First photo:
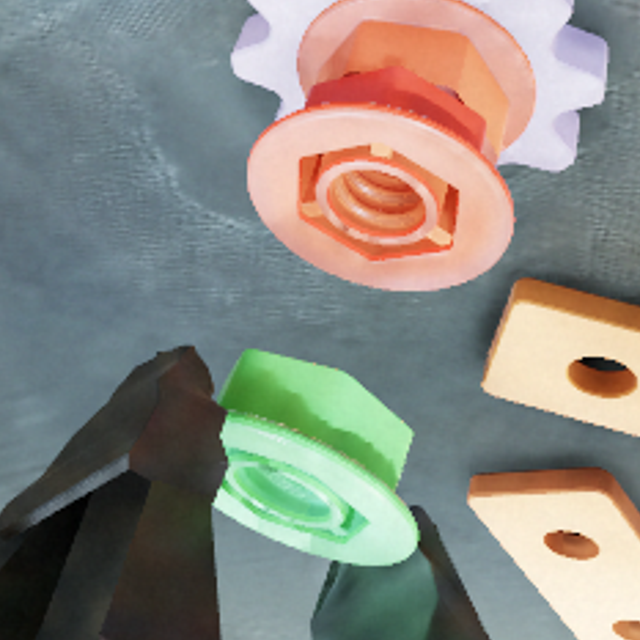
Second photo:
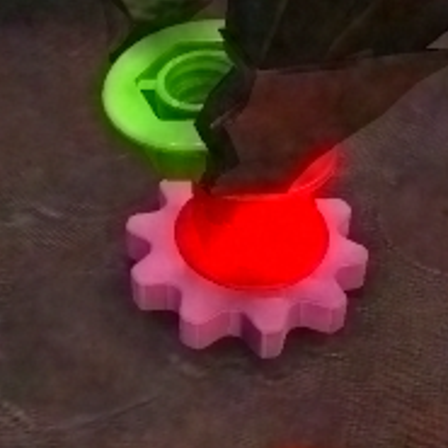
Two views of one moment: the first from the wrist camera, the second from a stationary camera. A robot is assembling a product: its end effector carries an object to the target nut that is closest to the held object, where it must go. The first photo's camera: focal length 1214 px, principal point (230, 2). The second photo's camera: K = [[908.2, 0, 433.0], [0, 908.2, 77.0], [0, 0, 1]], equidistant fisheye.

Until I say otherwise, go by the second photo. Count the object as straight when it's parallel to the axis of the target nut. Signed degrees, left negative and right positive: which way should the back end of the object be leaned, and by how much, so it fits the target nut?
+8°

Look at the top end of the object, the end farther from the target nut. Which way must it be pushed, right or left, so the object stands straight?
Right

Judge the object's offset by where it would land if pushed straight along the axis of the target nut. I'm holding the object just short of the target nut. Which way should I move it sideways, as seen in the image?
Right.

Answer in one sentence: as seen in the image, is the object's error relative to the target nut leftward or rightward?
Its error is leftward.

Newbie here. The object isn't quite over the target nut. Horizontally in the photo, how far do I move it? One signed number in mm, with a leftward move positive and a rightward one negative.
-8.9 mm

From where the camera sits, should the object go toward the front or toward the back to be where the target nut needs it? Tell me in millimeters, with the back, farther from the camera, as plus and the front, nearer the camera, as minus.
+19.9 mm

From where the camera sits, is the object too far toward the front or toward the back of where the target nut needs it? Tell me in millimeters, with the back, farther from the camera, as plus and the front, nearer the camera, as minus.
-19.9 mm

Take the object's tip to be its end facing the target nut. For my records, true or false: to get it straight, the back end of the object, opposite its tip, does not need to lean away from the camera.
False
